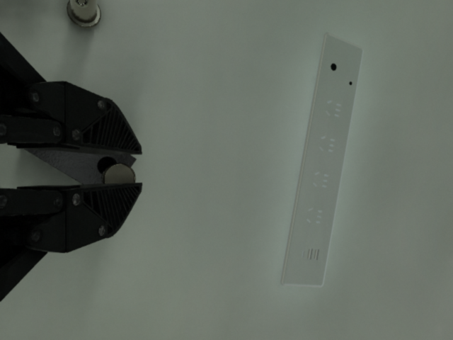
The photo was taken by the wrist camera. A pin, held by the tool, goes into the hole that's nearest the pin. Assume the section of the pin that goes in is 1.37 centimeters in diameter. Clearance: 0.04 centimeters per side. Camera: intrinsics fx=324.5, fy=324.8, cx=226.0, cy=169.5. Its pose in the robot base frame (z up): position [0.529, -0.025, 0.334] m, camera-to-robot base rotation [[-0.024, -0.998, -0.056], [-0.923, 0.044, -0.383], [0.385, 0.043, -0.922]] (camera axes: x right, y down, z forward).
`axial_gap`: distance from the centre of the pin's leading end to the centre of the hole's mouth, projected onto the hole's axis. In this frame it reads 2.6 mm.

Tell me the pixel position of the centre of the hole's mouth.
[107, 166]
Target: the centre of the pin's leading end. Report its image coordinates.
[110, 177]
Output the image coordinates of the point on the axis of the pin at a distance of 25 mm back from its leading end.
[113, 178]
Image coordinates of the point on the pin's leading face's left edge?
[101, 178]
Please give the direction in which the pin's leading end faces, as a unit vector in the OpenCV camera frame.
[-0.40, 0.02, 0.91]
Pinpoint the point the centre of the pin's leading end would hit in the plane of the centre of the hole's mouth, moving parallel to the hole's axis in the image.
[110, 177]
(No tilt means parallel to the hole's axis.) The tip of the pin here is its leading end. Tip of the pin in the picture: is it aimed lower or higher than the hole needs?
lower
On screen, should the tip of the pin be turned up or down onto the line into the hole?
up
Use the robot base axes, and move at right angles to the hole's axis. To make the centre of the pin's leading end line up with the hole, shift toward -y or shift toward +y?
+y
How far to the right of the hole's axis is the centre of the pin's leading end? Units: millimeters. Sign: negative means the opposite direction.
2.1
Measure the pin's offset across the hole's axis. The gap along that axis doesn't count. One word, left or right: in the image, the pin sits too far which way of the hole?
right
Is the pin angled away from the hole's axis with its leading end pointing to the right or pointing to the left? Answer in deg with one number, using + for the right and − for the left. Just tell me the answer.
-1
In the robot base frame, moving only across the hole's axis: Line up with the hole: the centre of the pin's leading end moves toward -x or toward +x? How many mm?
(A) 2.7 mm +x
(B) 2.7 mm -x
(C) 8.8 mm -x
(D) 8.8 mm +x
D
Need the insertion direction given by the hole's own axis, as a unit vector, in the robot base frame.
[0.00, 0.00, -1.00]
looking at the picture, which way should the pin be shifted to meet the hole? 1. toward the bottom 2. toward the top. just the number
2
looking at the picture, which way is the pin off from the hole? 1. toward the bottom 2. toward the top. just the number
1
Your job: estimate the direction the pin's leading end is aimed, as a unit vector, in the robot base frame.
[-0.06, 0.02, -1.00]
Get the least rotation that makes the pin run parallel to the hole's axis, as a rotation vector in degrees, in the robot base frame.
[-1, -3, 0]
